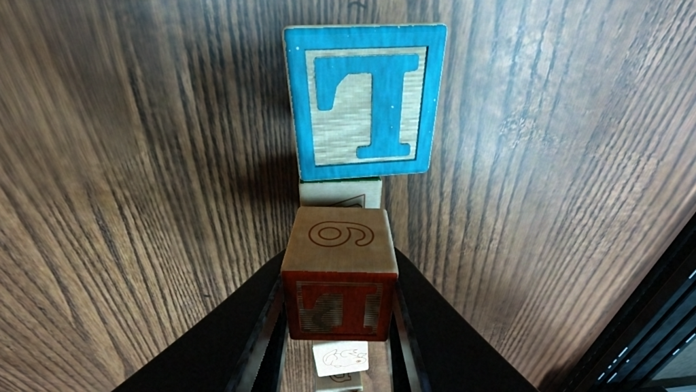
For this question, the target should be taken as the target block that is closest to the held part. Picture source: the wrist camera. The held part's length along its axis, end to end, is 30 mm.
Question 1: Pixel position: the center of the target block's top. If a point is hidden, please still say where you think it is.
[341, 216]
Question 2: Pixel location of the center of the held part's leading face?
[341, 240]
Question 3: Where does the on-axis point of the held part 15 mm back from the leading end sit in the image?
[340, 270]
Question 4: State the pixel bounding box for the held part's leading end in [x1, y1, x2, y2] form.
[298, 204, 386, 270]
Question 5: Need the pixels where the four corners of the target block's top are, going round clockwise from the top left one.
[297, 183], [383, 179], [377, 245], [303, 249]
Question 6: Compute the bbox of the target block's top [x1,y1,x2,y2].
[297, 179, 383, 249]
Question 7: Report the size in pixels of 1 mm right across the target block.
2.7
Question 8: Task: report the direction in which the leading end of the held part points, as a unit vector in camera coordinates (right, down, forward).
[0.01, -0.51, 0.86]
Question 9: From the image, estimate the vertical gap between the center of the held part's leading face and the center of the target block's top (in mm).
7.0
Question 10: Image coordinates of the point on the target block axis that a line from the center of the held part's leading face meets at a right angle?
[342, 227]
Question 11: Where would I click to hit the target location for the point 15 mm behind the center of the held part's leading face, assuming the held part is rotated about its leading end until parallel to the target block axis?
[346, 270]
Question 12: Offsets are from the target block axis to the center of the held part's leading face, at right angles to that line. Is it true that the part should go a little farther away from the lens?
No
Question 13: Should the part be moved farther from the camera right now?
No
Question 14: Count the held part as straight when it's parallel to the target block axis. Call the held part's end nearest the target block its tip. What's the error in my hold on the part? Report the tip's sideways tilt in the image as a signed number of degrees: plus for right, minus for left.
6.7°
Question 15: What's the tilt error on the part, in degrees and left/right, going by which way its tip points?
6.7° right
